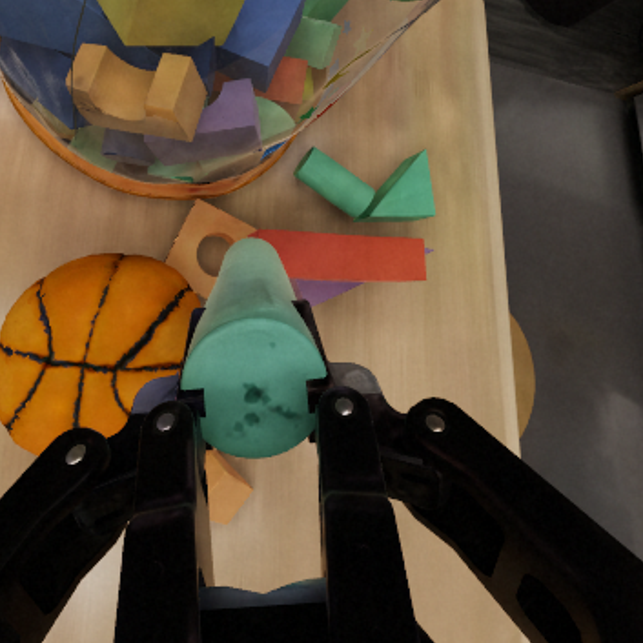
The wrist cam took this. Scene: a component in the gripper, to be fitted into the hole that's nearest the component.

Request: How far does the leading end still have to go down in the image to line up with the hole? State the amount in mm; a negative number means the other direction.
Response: -16.4
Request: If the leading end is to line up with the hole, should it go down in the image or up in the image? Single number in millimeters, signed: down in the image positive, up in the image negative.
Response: -16.4
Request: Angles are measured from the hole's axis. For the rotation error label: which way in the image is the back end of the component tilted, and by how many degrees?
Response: Left, 15°
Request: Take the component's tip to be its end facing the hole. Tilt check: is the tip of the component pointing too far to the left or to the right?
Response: right
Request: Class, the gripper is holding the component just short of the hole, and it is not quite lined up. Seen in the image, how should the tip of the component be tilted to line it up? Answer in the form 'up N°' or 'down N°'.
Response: down 15°
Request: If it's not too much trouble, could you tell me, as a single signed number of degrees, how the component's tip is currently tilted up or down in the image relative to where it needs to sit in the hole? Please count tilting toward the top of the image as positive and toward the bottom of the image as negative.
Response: +15°
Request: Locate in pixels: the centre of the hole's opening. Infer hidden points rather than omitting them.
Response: [218, 254]
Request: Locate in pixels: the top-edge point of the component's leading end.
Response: [251, 237]
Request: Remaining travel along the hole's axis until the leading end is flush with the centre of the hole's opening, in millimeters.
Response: Hard to tell from nearly end-on: probably 79 to 115 mm. A look from the side would settle it.
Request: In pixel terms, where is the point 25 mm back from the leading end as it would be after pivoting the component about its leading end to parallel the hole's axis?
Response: [263, 262]
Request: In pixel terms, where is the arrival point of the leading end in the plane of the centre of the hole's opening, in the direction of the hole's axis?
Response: [222, 273]
